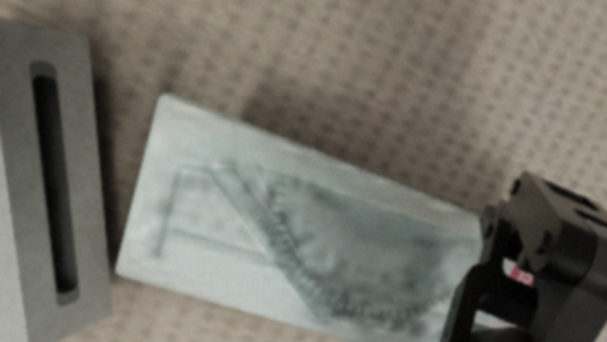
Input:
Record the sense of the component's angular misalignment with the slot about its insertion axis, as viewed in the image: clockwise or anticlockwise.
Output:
anticlockwise
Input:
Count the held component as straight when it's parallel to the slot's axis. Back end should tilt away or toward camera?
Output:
toward
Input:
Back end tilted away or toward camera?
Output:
away
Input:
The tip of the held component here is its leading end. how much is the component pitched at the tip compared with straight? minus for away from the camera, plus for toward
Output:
+23°
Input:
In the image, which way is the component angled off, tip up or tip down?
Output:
Tip up
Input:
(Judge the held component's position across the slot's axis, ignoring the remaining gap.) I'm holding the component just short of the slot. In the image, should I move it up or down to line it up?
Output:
down
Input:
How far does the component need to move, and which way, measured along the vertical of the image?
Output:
4.9 mm toward the bottom
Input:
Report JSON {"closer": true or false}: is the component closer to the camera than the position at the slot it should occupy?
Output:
{"closer": false}
